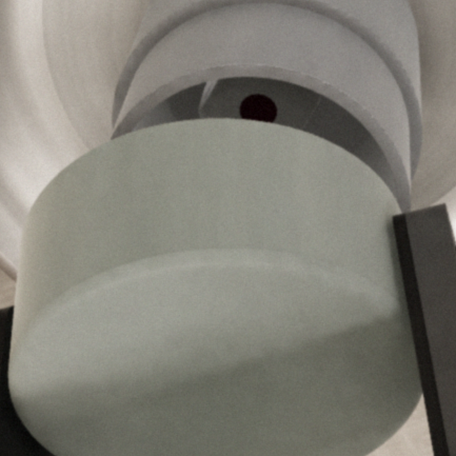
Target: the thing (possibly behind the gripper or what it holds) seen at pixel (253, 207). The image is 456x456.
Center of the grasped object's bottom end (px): [215, 258]
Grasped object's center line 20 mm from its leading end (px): [220, 380]
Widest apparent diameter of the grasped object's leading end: 386 px
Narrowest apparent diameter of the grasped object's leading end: 251 px
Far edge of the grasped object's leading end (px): [188, 369]
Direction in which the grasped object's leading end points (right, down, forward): [-0.07, -0.76, 0.64]
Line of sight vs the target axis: 33°
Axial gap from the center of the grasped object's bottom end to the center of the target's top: 0.014 m
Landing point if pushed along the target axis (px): [226, 204]
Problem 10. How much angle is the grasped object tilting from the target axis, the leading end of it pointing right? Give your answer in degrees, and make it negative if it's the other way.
-10
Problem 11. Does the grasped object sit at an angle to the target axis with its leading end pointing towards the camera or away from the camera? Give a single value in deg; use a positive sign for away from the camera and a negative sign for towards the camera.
-13
